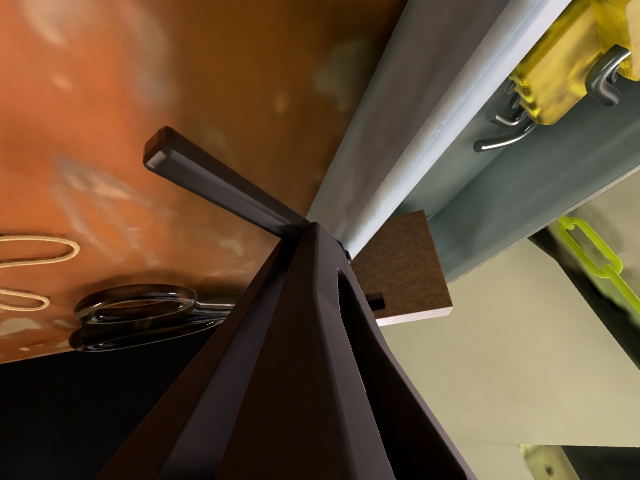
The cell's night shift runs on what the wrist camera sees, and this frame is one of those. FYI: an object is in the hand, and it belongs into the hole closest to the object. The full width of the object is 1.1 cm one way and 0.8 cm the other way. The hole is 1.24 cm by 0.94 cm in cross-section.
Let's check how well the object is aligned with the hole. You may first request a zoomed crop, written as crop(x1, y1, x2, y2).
crop(260, 160, 420, 320)
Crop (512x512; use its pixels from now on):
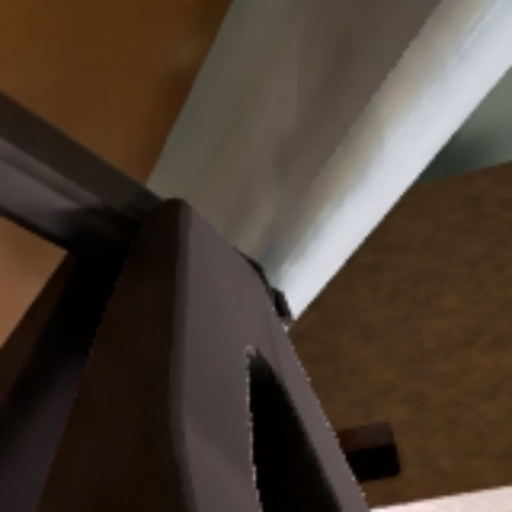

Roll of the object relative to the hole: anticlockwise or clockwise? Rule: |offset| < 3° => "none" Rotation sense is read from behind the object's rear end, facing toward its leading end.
anticlockwise

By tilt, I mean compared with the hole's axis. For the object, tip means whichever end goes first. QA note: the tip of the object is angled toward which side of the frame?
Right

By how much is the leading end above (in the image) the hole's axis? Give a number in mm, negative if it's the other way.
+4.4

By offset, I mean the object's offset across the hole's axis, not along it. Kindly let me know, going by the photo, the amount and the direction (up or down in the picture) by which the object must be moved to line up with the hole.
Down, 4.4 mm

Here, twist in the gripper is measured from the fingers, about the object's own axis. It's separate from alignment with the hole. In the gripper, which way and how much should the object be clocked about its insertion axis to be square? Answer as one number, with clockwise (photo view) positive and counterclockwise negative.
7°

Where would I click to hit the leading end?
(245, 317)

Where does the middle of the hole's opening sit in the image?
(360, 454)

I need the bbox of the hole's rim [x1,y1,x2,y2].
[319, 420, 402, 488]

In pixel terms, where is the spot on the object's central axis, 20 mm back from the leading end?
(145, 261)

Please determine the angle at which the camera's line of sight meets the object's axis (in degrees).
32°

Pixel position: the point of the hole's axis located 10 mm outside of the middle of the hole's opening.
(349, 444)

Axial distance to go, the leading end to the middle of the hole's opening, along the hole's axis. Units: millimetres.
Can't tell exactly when looking along the axis: about 55 to 73 mm. A look from the side would help.

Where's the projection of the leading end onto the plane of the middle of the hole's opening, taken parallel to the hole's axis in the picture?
(351, 428)

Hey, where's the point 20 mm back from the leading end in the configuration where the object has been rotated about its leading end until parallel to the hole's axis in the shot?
(184, 253)
